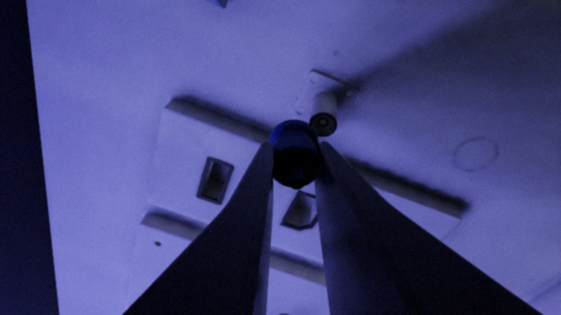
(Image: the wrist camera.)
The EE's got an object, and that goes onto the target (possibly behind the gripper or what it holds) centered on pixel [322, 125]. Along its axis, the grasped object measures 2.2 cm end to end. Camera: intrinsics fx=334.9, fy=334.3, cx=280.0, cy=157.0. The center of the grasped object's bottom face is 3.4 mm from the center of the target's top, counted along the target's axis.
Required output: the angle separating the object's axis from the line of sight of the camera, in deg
30
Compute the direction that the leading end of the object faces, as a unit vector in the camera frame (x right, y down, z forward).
[-0.03, -0.54, 0.84]
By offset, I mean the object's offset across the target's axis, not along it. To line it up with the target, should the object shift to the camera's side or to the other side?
the camera's side
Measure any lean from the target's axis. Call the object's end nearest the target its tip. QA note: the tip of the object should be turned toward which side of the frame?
Right
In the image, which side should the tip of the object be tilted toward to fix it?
Right
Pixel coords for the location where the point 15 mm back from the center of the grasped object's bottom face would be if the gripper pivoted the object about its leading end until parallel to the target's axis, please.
(287, 171)
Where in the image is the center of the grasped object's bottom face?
(293, 140)
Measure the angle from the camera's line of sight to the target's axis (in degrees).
30
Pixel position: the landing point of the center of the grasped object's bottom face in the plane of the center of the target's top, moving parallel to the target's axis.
(294, 134)
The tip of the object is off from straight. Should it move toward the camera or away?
toward
